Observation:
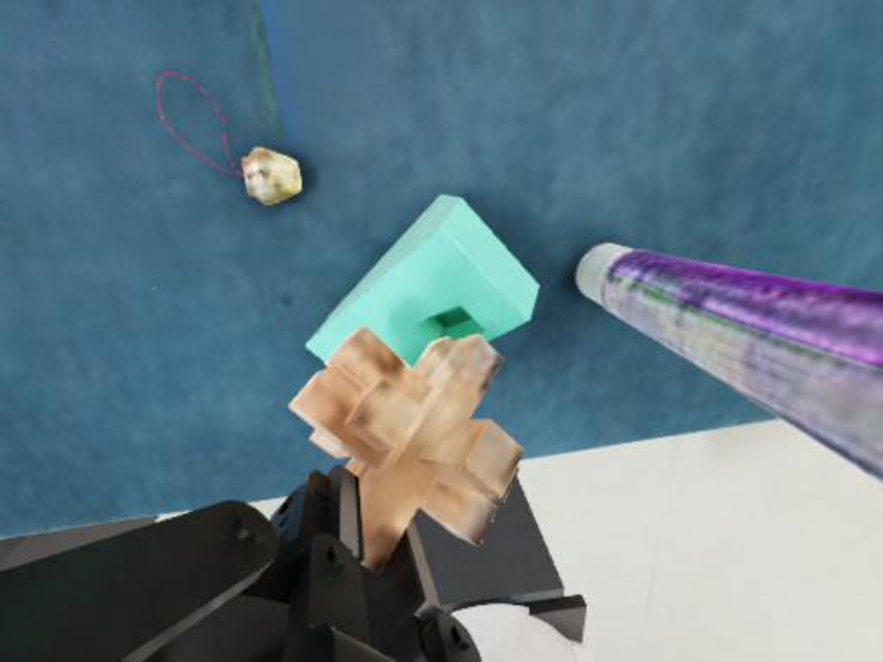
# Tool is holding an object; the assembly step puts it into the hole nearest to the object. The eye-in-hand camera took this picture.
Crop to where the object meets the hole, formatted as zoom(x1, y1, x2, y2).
zoom(360, 220, 630, 490)
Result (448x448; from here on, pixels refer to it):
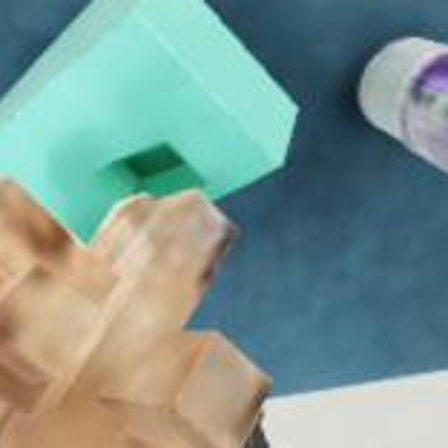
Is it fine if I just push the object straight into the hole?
Not yet. Swing the object's back end 7° right and 15° to the near side, pivoting on its leading end. Move the object 9.8 mm left and 5.4 mm to the far side. Then guide it straight in.
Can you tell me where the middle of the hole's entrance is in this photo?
(140, 183)
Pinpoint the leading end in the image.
(174, 213)
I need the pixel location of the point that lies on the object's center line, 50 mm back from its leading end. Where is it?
(43, 417)
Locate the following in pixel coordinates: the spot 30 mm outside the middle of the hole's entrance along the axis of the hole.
(92, 278)
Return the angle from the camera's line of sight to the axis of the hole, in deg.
46°
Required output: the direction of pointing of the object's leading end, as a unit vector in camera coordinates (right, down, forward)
[0.50, -0.72, 0.48]
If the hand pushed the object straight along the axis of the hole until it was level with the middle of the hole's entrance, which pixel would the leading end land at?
(186, 186)
